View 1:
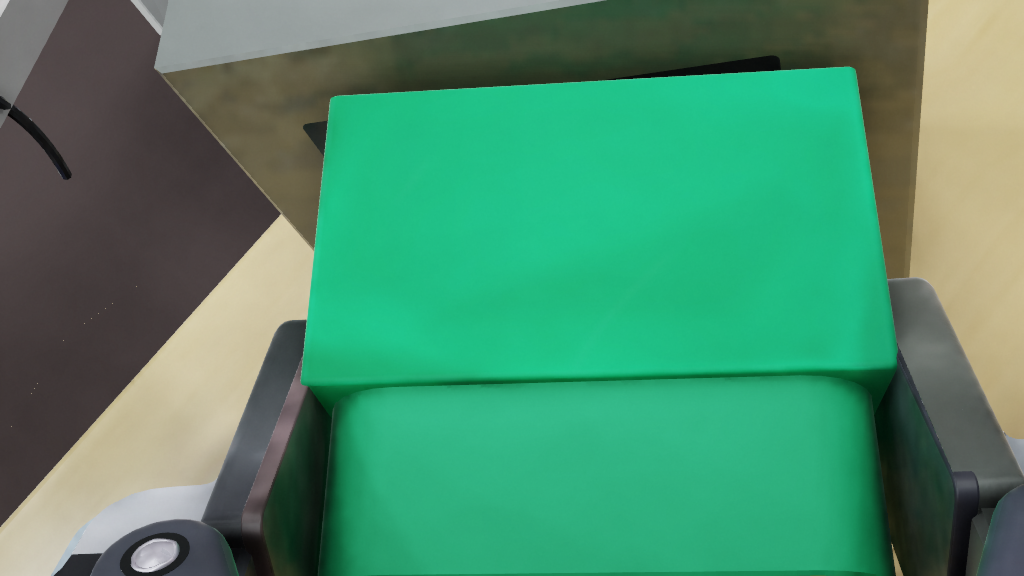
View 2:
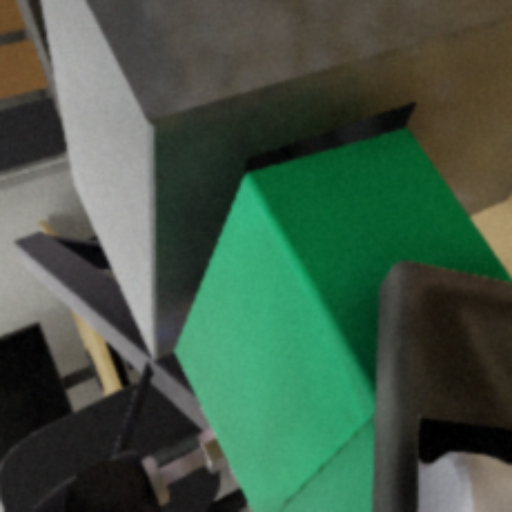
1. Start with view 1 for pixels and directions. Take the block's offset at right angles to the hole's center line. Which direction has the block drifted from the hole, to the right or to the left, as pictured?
It has drifted to the right.

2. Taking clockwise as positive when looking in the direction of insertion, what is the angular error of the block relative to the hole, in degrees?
9°

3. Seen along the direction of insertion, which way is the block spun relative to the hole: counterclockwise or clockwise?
It's spun clockwise.

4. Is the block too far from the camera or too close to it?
Too close to the camera, by 11.8 mm.

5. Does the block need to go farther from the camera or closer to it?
Farther from the camera, by 11.8 mm.

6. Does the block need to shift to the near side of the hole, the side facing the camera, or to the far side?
far
